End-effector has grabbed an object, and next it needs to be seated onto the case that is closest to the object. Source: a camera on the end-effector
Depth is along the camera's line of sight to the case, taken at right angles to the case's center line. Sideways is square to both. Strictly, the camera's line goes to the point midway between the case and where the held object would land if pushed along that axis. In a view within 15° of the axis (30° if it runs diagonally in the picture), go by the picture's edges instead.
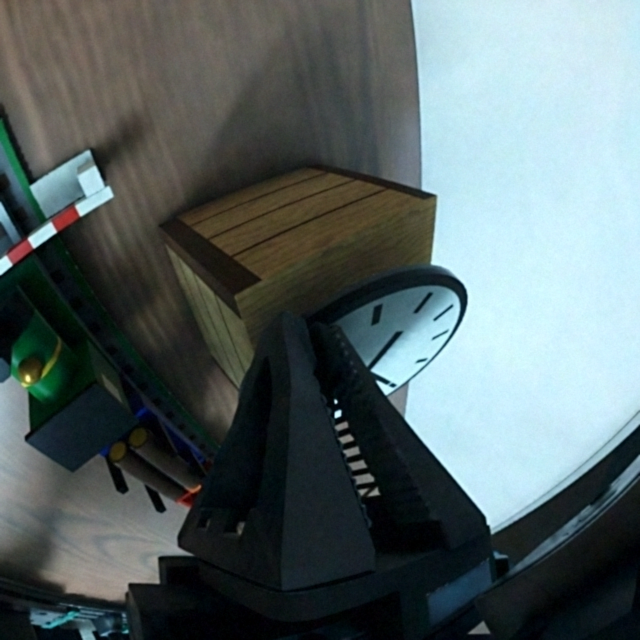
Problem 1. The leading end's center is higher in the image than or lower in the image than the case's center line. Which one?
lower
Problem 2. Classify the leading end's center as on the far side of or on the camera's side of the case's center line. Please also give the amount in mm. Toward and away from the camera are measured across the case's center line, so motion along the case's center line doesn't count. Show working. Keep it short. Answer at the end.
Leading end at (359,361), case at (363,333)
Gap along the axis ≈ 23.2 mm
Pushed straight on, it lands at (330,339)
Its miss has a component of 22.5 px towards the camera
Scale that way ≈ 0.88 px/mm
Offset = 22.5 / 0.88 = 25.6 mm
=> camera's side, 25.6 mm
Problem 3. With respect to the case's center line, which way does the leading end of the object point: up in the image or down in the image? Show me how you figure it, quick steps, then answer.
Leading end at (359,361)
10 mm back along its center line: (368,376)
If it were straight, that would be at (373,371)
The difference has a component of 6.4 px down in the image
At about 1.92 px/mm, that's 6.4 / 1.92 = 3.3 mm
Its tail end leans asin(3.3 / 10) = 19° that way, so its leading end points up in the image
=> up
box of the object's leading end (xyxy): [237, 263, 460, 426]
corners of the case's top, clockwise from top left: (233,295), (438,194), (419,350), (291,454)
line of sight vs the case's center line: 60°
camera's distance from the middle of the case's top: 21.2 cm
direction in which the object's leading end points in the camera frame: [-0.44, -0.73, 0.53]
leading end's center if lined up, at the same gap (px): (390,352)
